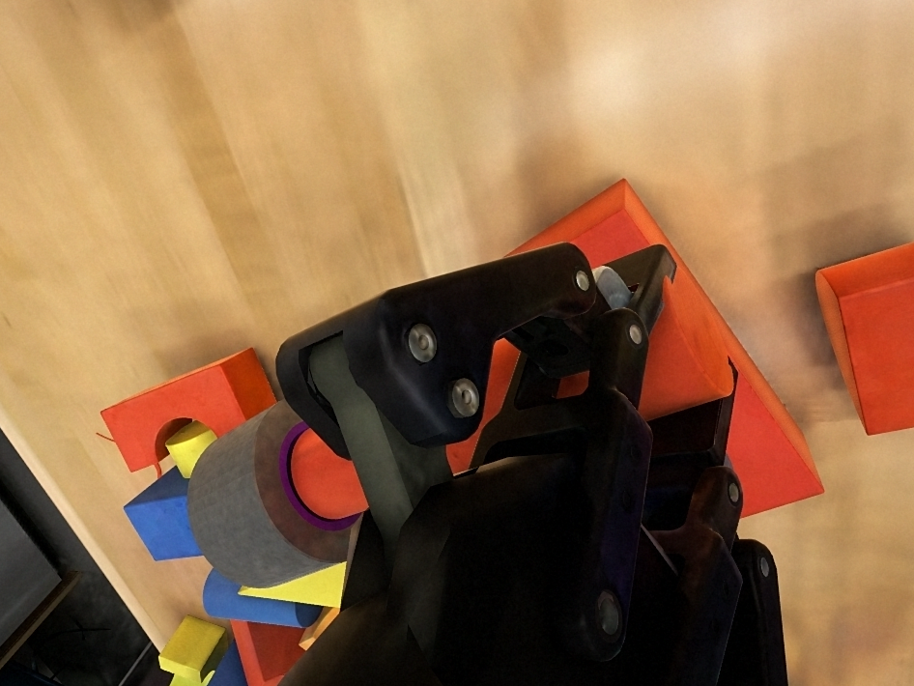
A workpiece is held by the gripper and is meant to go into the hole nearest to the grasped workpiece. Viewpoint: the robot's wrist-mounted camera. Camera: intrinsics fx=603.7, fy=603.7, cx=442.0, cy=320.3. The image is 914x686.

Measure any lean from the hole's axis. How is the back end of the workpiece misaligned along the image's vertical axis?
Tilted down
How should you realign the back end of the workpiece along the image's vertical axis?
Tilt it up
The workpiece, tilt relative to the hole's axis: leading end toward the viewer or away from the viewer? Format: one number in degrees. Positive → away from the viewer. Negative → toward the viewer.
4
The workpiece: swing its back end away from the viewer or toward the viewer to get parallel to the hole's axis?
away
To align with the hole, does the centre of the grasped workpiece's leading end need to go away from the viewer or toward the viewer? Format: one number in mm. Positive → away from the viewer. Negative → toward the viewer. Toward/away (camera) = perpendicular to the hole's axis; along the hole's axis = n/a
0.2
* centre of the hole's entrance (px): (326, 473)
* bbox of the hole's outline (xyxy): [286, 427, 362, 522]
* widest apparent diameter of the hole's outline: 98 px
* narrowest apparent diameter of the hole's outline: 71 px
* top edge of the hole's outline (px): (307, 428)
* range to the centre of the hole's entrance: 25.3 cm
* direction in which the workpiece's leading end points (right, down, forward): [-0.74, 0.38, 0.55]
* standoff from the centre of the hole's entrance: 2.3 mm
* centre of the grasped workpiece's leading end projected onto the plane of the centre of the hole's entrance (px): (325, 472)
